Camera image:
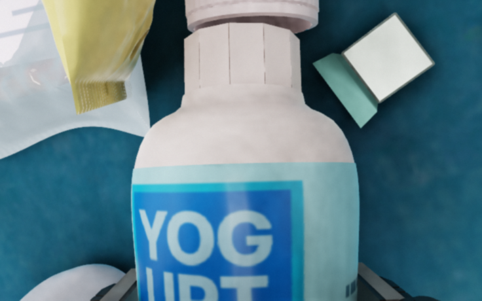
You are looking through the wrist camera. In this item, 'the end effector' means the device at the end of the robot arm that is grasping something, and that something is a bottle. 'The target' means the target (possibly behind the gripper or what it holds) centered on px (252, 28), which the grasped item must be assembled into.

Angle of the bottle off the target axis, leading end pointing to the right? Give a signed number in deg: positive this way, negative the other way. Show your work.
Leading end at (241, 44)
50 mm back along its center line: (245, 205)
If it were straight, that would be at (247, 200)
The difference has a component of 1.4 px to the left
At about 3.17 px/mm, that's 1.4 / 3.17 = 0.4 mm
Its tail end leans asin(0.4 / 50) = 0° that way
Answer: 0
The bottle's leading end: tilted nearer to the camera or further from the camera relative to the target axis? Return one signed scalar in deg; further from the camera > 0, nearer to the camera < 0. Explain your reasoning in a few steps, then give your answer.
If it were straight, the bottle would be seen about 82° from end-on
It's seen about 71° from end-on
Its tail end leans 82 - 71 = 11° nearer to the camera, so its leading end points further from the camera
Answer: +11
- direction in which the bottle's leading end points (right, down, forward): [-0.03, -1.00, 0.09]
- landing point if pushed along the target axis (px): (240, 27)
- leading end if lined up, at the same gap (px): (253, 45)
